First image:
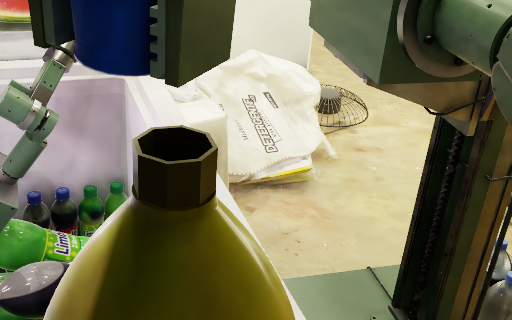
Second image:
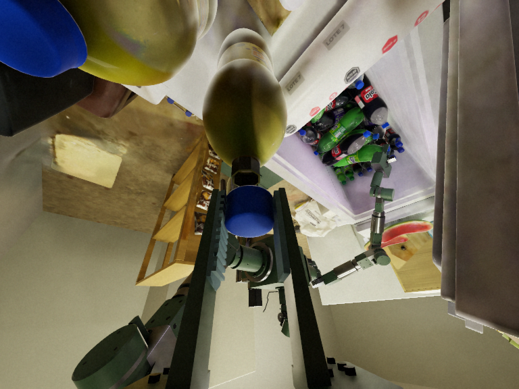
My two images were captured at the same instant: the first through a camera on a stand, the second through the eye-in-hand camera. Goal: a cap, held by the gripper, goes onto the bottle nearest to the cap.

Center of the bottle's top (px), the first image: (175, 143)
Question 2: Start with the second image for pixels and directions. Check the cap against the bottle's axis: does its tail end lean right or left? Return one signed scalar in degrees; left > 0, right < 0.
1
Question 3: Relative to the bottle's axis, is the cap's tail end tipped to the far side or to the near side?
Near side
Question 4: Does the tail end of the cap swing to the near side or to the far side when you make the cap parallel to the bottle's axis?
Far side
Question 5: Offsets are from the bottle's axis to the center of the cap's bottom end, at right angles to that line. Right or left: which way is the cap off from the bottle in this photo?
It's off to the right.
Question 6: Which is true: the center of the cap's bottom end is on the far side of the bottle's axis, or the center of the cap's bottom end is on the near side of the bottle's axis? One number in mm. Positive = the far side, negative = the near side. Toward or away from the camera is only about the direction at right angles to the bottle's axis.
-13.3
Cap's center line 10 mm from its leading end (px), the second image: (249, 214)
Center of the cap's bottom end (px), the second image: (249, 202)
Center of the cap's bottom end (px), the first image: (137, 48)
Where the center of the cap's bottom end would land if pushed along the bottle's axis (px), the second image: (249, 168)
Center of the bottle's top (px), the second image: (245, 179)
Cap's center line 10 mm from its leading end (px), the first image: (134, 10)
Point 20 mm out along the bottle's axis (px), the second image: (245, 199)
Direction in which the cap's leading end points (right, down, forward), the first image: [-0.04, 0.82, 0.57]
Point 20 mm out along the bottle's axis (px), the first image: (176, 79)
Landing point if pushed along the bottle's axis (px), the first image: (139, 157)
